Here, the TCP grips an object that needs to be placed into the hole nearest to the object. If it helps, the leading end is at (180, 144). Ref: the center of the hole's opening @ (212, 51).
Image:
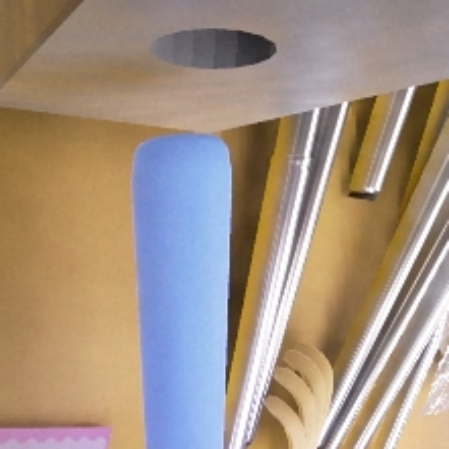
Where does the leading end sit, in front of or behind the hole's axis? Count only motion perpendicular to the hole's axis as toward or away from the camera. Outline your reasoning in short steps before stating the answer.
Leading end at (180, 144), hole at (212, 51)
Gap along the axis ≈ 7.7 mm
Pushed straight in, it lands at (184, 58)
Its miss has a component of 8.1 px away from the viewer
Scale that way ≈ 2.83 px/mm
Offset = 8.1 / 2.83 = 2.9 mm
=> Behind
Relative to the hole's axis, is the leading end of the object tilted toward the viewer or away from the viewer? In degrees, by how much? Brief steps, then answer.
If it were straight, the object would be seen about 84° from end-on
It's seen about 79° from end-on
Its back end leans 84 - 79 = 5° toward the viewer, so its leading end points away from the viewer
=> Away, 5°
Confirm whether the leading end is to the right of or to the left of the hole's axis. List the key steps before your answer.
Leading end at (180, 144), hole at (212, 51)
Gap along the axis ≈ 7.7 mm
Pushed straight in, it lands at (184, 58)
Its miss has a component of 27.6 px to the left
Scale that way ≈ 8.98 px/mm
Offset = 27.6 / 8.98 = 3.1 mm
=> Left
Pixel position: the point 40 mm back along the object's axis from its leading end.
(183, 444)
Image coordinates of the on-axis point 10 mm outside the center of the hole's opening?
(204, 165)
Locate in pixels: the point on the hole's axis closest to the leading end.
(205, 141)
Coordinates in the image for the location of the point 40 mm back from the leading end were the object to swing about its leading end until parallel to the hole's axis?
(164, 437)
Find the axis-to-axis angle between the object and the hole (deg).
6°
